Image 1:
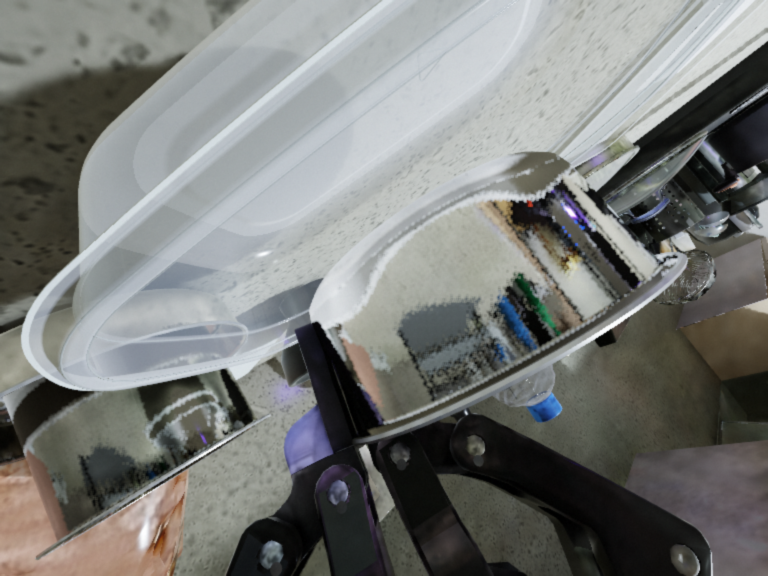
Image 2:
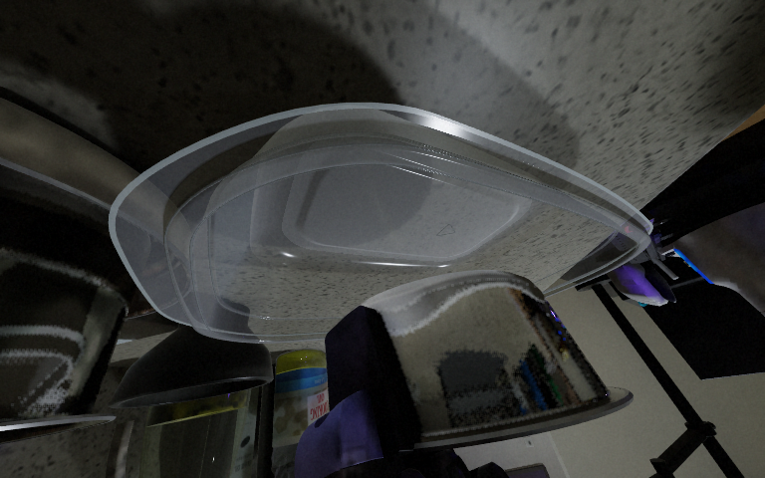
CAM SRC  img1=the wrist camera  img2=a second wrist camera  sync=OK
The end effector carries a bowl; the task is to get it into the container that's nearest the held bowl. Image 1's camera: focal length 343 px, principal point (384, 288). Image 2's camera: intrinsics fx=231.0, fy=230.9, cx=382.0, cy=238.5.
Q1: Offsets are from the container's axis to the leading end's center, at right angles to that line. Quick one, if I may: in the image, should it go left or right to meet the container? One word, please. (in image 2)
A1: right
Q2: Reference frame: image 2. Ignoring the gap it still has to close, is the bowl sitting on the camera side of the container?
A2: Yes
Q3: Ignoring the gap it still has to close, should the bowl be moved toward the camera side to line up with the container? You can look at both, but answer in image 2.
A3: No
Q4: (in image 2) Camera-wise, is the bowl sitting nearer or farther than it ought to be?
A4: nearer
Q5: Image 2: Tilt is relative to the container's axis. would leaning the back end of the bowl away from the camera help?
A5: yes
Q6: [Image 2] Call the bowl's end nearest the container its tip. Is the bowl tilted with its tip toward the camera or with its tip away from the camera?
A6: It's tilted 2.1° with its tip away from the camera.
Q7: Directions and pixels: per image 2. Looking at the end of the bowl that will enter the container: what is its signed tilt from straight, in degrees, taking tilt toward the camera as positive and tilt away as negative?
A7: -2.1°
